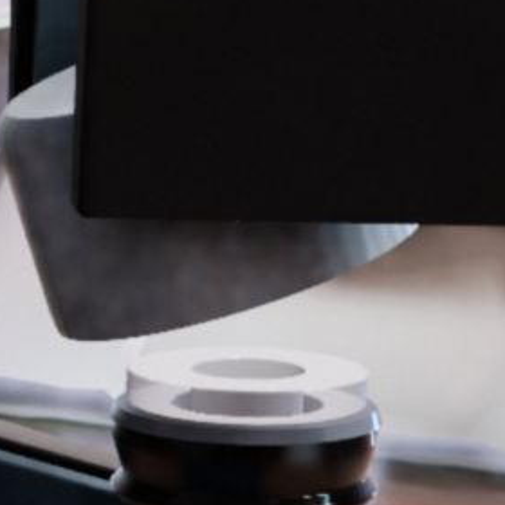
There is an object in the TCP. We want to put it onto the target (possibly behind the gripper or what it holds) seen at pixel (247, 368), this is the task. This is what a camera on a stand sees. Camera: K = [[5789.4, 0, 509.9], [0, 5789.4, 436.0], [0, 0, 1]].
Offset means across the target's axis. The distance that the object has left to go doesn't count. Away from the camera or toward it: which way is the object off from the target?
away
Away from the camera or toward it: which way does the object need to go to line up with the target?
toward
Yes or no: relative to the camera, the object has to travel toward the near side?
Yes
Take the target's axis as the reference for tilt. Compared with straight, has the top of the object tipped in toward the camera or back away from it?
It has tipped 2 degrees in toward the camera.
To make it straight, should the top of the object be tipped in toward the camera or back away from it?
It should be tipped 2 degrees back away from the camera.
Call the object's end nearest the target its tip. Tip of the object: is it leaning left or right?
Right.
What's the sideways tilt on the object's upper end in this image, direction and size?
Left, 19°
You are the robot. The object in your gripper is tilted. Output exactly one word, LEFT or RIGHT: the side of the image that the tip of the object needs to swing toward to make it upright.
LEFT
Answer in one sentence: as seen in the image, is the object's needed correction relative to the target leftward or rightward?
Its needed correction is rightward.
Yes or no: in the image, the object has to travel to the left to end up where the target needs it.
No
